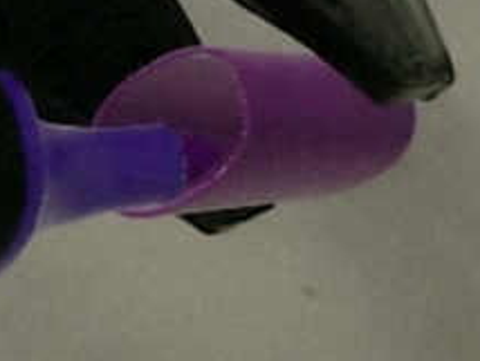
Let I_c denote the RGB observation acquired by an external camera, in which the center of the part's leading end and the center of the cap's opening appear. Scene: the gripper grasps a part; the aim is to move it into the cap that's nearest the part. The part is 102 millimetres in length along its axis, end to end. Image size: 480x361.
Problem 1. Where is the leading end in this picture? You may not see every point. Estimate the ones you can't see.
(221, 157)
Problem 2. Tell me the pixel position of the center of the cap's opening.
(163, 134)
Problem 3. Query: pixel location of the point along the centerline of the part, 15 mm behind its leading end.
(90, 173)
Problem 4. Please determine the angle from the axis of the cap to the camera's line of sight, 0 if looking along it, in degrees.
48
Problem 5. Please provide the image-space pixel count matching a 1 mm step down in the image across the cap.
9.1
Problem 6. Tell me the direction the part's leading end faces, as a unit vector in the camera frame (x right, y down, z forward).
[0.78, -0.07, 0.62]
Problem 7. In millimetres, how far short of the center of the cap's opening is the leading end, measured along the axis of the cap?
3 mm
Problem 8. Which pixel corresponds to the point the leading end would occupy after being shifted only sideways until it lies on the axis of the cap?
(142, 135)
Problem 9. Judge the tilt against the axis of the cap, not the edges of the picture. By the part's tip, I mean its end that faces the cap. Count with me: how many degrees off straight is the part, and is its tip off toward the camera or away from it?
12 degrees, toward the camera.
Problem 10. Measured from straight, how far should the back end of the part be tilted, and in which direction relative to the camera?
12°, toward the camera
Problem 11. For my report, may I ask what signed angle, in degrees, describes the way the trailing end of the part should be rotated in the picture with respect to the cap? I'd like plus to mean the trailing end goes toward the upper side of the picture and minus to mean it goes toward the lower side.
+3°
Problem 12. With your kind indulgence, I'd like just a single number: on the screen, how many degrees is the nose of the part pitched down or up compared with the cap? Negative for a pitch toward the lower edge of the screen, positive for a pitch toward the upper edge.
+3°
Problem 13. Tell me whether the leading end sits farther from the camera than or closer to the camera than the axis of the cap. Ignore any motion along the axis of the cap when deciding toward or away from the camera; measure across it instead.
closer
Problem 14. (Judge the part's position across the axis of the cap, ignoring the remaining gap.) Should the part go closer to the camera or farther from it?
Farther
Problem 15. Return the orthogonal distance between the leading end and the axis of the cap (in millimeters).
12
